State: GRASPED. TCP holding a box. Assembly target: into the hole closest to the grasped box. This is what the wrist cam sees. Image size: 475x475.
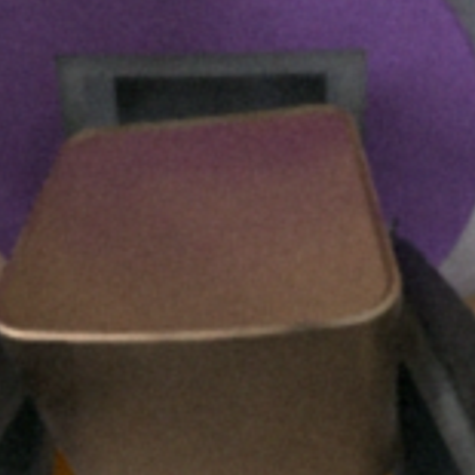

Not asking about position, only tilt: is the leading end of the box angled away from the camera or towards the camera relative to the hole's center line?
Towards
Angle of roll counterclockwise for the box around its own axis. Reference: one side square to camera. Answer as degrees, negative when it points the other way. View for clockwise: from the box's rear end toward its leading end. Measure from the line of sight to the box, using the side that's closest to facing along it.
10
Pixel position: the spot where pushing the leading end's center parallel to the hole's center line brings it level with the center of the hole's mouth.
(226, 175)
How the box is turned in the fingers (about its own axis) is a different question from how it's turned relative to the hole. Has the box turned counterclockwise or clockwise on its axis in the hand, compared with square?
Counterclockwise
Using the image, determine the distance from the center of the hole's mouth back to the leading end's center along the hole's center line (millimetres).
12 mm
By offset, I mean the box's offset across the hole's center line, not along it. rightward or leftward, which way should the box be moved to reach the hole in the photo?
leftward
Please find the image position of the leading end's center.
(222, 211)
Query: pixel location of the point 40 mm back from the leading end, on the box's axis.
(211, 397)
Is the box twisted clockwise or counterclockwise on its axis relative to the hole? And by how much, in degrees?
Counterclockwise, 6°
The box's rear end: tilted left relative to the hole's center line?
No
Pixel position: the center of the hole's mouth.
(214, 174)
